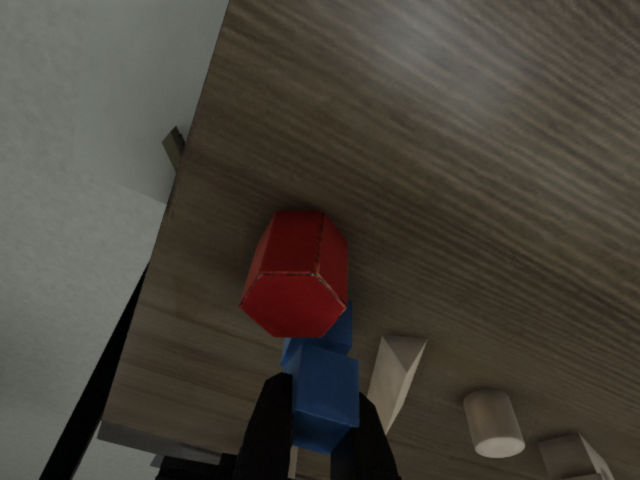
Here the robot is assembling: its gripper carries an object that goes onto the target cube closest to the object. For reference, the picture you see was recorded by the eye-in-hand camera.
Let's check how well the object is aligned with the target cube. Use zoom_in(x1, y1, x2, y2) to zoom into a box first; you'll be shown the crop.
zoom_in(200, 260, 410, 470)
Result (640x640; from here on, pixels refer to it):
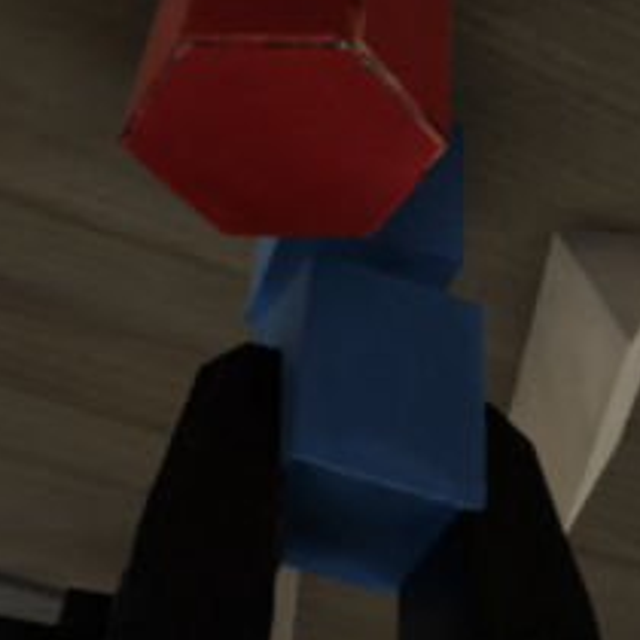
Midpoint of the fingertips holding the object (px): (342, 432)
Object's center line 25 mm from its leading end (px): (346, 493)
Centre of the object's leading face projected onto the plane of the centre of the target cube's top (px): (365, 261)
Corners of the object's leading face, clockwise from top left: (314, 246), (486, 304), (401, 394), (243, 345)
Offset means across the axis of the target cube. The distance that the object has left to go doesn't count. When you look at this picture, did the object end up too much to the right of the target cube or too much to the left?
right
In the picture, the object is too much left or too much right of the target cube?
Too much right
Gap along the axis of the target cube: 11.4 mm
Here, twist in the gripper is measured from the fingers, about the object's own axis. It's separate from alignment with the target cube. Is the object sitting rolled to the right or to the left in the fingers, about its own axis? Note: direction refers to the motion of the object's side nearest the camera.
Right
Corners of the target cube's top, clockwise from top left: (285, 218), (466, 261), (407, 360), (242, 323)
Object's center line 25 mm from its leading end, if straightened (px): (347, 494)
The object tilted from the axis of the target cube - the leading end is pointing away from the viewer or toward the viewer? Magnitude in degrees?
0°
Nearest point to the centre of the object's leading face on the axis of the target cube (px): (344, 357)
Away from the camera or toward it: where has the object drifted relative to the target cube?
Toward it
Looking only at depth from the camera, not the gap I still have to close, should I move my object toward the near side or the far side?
Toward the far side.
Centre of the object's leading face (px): (360, 325)
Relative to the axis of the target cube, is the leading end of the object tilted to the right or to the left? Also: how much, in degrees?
0°
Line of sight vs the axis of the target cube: 56°
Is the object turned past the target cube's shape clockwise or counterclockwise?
clockwise
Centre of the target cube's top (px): (350, 293)
